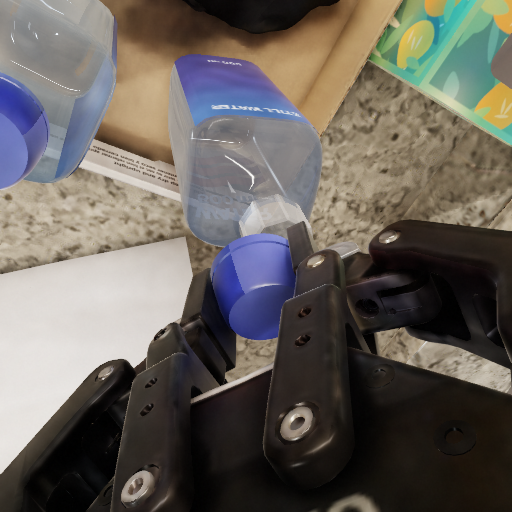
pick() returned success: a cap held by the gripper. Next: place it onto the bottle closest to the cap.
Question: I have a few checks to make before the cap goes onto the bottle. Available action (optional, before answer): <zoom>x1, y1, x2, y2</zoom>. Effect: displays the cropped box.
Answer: <zoom>120, 170, 370, 420</zoom>
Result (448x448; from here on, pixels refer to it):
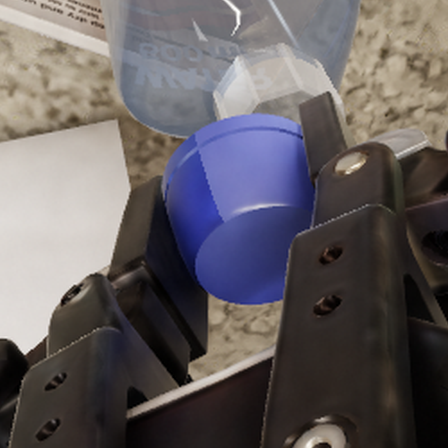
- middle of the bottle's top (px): (289, 138)
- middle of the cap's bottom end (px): (243, 175)
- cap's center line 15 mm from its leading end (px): (258, 231)
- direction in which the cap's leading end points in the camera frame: [-0.19, -0.64, 0.74]
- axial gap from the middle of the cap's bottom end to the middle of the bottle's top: 11 mm
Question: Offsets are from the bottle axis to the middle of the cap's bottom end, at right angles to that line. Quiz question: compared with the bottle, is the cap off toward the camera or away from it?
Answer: Toward it
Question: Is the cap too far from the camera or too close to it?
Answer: Too close to the camera, by 4 mm.
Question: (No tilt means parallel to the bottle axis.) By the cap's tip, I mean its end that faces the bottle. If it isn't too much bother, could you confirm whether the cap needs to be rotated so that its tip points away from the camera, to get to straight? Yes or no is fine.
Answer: Yes
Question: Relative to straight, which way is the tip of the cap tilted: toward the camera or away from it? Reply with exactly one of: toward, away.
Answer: toward
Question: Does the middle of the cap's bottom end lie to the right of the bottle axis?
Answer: no
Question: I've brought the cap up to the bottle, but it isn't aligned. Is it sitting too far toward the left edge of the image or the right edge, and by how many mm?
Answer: The left edge, 11 mm
